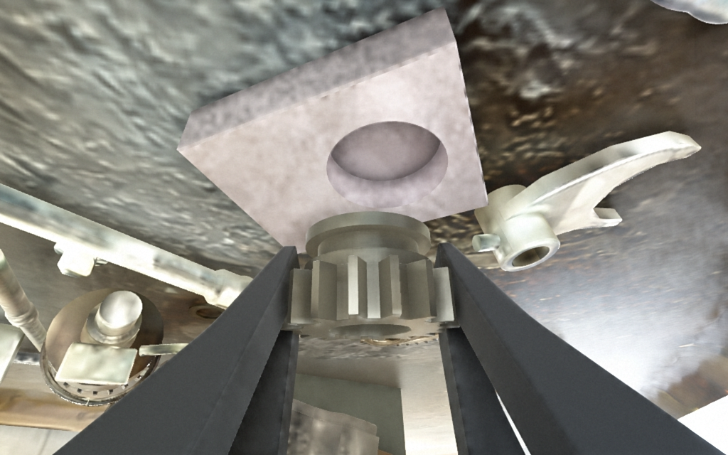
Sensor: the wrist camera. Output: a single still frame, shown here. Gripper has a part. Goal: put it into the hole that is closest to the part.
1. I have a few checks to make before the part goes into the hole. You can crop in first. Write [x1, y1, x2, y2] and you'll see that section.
[280, 80, 580, 380]
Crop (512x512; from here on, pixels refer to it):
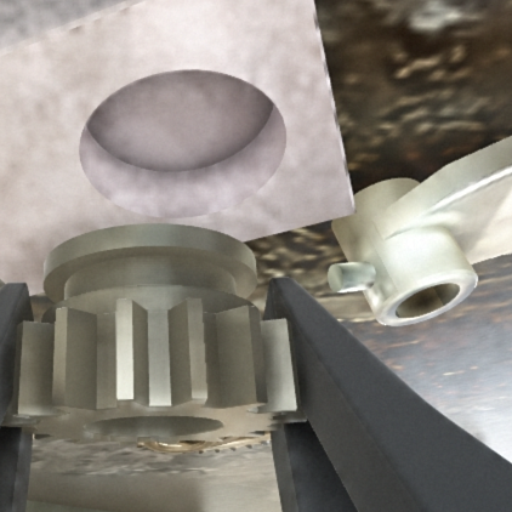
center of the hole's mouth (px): (182, 153)
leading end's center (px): (149, 269)
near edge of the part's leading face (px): (142, 223)
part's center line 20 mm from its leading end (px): (153, 411)
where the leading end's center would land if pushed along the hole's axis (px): (145, 184)
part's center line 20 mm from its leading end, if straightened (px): (155, 402)
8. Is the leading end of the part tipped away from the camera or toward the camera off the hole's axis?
toward
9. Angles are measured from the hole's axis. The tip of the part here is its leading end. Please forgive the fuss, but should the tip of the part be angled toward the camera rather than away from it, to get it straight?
No
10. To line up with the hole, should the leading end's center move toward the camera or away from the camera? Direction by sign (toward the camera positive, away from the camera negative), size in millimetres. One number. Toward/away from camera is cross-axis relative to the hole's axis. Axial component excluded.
6
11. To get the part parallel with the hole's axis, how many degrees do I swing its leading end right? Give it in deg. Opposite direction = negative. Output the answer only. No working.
-1
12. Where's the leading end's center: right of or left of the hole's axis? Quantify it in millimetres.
left, 6 mm
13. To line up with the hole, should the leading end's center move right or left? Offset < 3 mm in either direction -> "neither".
right
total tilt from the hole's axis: 12 degrees
